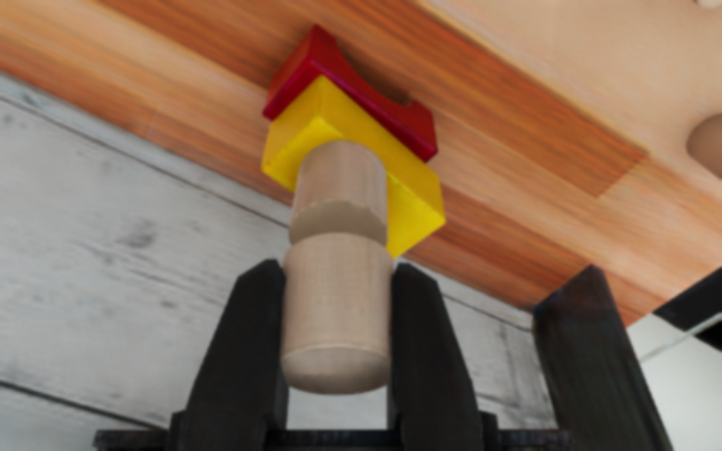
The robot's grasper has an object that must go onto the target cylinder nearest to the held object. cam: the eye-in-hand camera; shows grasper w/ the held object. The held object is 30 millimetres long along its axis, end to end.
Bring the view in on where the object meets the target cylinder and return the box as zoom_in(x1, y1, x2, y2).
zoom_in(220, 140, 500, 420)
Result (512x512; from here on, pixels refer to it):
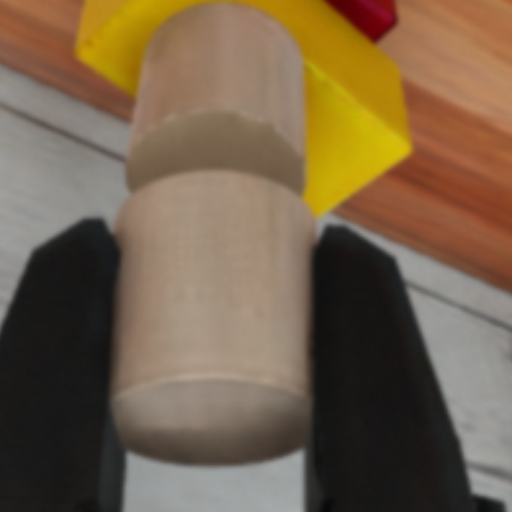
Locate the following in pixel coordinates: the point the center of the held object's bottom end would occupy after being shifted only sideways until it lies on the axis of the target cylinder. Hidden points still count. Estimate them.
(211, 241)
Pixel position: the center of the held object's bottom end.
(215, 227)
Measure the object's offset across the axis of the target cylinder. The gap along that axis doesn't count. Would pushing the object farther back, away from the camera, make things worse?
No
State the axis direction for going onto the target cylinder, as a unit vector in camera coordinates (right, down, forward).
[0.01, -0.66, 0.75]
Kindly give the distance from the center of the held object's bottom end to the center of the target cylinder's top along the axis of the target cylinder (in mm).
13 mm
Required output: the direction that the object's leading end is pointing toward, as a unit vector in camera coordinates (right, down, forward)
[-0.01, -0.80, 0.61]
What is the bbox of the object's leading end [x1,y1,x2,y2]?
[114, 167, 316, 278]
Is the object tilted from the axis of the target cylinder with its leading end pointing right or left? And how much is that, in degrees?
left, 2°
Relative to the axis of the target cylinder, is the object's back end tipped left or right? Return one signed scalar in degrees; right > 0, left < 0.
2
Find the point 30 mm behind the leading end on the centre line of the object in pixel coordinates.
(213, 426)
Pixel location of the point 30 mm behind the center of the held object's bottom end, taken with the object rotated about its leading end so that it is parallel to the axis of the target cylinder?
(204, 403)
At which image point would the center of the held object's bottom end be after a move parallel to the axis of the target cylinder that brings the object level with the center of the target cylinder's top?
(219, 167)
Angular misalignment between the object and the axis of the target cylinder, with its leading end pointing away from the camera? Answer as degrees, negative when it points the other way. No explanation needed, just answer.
-11
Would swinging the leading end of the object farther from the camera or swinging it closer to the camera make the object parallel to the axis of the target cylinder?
farther
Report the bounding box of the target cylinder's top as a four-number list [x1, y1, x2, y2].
[124, 110, 305, 244]
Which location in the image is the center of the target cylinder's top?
(215, 180)
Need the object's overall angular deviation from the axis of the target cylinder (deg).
11°
